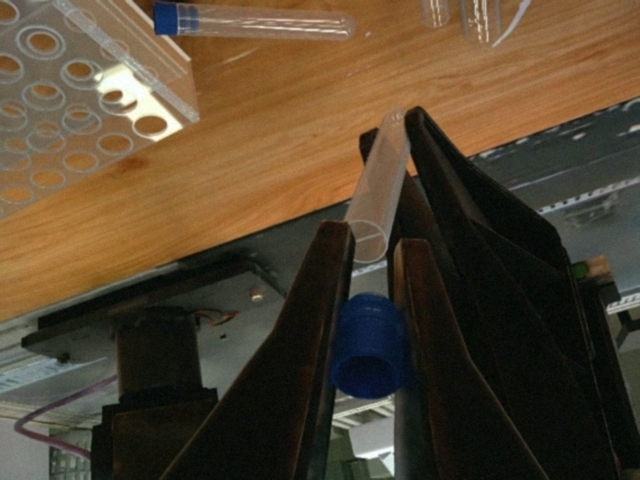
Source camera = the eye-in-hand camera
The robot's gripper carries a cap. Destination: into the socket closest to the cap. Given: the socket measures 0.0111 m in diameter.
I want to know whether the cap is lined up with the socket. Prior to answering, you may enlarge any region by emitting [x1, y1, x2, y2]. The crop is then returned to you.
[260, 200, 500, 440]
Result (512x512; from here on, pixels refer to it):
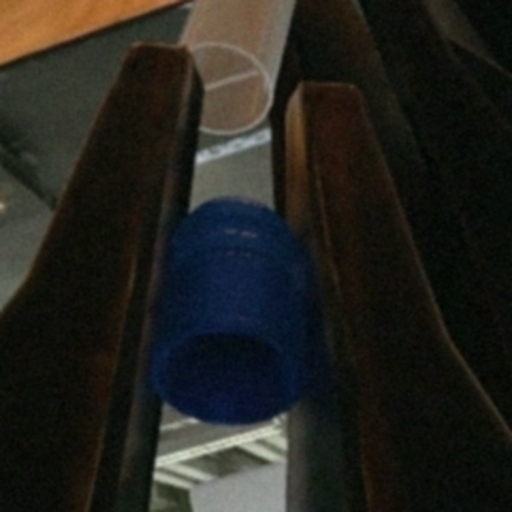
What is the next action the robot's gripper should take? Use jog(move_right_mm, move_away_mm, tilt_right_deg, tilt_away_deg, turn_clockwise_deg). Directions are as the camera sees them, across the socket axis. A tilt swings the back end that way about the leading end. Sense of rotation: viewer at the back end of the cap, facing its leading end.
jog(-5.5, 3.1, -8, -4, 0)
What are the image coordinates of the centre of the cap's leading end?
(234, 232)
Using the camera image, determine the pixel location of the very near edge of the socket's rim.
(229, 47)
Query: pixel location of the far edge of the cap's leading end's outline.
(221, 272)
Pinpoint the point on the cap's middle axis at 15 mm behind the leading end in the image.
(228, 361)
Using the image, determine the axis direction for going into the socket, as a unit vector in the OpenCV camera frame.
[0.23, -0.54, 0.81]
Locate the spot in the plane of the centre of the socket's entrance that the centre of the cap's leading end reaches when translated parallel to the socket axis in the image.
(272, 81)
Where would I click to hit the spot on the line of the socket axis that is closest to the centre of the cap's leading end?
(170, 239)
